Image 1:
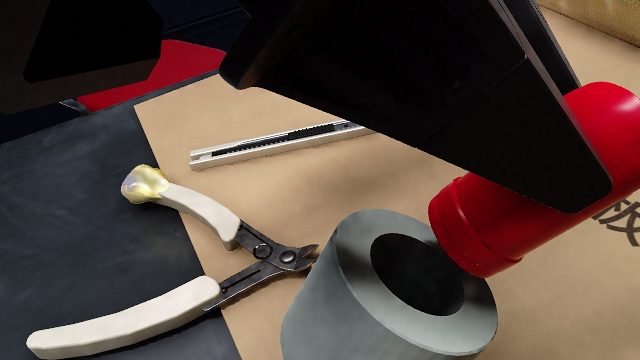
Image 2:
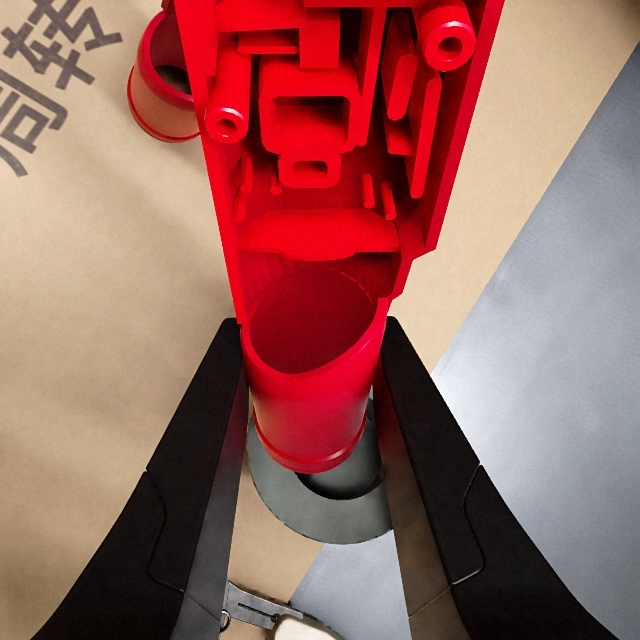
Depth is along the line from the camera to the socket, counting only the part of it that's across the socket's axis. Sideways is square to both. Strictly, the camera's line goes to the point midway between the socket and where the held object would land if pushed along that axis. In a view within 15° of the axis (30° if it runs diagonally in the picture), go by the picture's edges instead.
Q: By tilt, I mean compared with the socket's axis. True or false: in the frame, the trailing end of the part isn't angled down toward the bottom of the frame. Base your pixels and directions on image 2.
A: True

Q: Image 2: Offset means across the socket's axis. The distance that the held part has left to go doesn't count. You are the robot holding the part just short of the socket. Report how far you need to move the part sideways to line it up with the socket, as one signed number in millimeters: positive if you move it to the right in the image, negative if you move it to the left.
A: +8.4 mm

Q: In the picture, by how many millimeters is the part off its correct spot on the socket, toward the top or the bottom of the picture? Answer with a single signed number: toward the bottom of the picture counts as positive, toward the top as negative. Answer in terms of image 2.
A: -3.9 mm

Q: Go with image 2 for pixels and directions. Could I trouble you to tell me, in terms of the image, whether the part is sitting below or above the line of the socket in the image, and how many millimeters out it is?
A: Above, 3.9 mm

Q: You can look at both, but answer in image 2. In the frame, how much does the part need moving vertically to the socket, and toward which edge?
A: 3.9 mm, toward the bottom edge
